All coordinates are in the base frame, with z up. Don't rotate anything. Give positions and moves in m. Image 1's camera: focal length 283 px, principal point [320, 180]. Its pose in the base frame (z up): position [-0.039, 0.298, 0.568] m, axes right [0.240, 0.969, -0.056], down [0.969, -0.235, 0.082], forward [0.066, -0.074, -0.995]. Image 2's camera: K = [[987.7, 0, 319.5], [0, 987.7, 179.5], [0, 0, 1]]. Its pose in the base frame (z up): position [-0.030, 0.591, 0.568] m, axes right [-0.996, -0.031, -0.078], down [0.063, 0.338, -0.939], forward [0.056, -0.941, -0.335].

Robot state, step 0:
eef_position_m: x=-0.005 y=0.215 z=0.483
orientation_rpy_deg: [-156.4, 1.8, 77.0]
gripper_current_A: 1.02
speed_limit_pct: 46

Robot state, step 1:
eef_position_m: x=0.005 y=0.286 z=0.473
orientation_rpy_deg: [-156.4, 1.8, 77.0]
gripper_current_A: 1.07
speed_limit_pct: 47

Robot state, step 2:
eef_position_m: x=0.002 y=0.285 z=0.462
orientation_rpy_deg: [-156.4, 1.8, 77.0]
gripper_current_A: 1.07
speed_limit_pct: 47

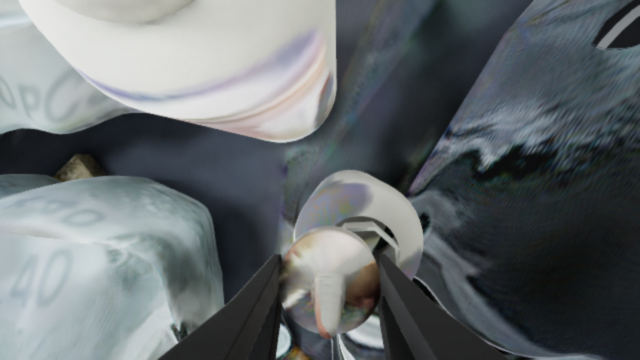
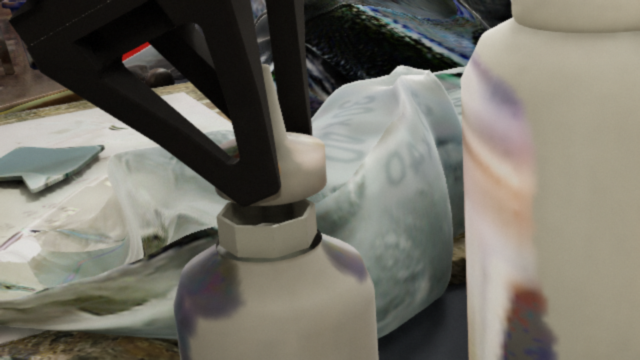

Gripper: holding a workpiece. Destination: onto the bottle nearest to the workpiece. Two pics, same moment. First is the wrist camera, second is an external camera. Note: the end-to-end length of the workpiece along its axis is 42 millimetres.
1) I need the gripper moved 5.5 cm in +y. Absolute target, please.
x=0.002 y=0.340 z=0.462
